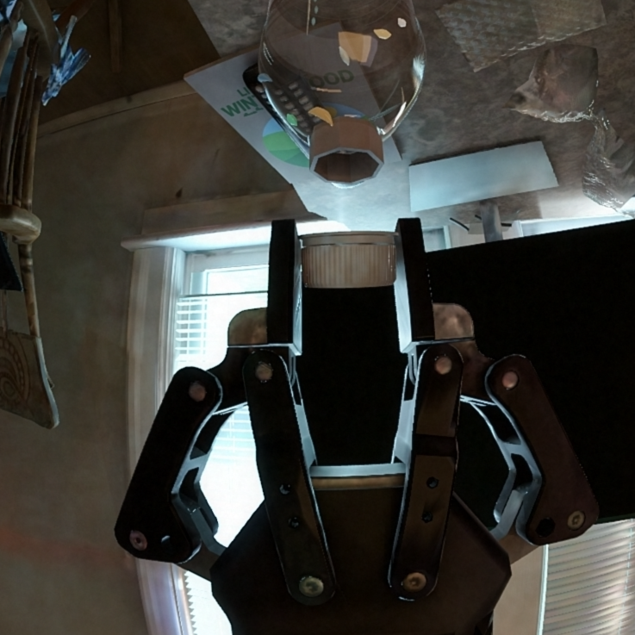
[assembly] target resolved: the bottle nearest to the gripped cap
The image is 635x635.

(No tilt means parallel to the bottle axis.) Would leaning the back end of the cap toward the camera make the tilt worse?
No
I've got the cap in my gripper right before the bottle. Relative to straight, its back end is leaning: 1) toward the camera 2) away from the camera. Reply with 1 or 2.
2
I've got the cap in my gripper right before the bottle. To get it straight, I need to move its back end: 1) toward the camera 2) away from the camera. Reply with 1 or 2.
1
